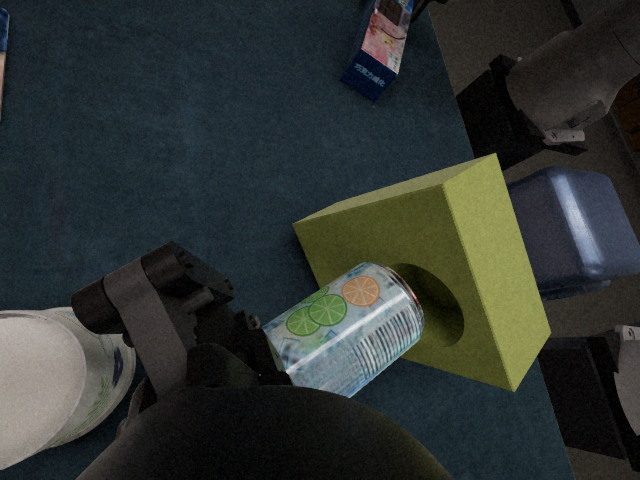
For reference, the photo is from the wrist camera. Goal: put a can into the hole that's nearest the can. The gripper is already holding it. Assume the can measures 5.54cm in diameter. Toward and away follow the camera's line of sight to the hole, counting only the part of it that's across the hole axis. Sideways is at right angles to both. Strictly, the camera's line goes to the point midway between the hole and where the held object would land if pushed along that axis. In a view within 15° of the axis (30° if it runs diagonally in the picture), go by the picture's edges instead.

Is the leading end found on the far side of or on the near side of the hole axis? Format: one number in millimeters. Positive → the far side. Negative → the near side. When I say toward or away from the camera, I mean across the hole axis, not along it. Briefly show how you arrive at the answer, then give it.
Leading end at (392,297), hole at (417,305)
Gap along the axis ≈ 8.1 mm
Pushed straight in, it lands at (400,290)
Its miss has a component of 2.7 px to the far side
Scale that way ≈ 1.04 px/mm
Offset = 2.7 / 1.04 = 2.6 mm
Answer: 2.6

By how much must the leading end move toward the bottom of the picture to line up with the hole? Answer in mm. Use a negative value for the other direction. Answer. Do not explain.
13.0

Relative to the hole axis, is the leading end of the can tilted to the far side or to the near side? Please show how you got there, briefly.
Leading end at (392,297)
50 mm back along its center line: (326,345)
If it were straight, that would be at (333,345)
The difference has a component of 7.1 px to the far side
At about 0.75 px/mm, that's 7.1 / 0.75 = 9.5 mm
Its back end leans asin(9.5 / 50) = 11° that way, so its leading end points to the near side
Answer: near side
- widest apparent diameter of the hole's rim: 102 px
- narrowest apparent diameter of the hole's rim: 61 px
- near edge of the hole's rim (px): (444,284)
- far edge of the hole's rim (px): (396,322)
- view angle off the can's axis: 64°
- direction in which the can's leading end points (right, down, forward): [0.81, -0.47, 0.35]
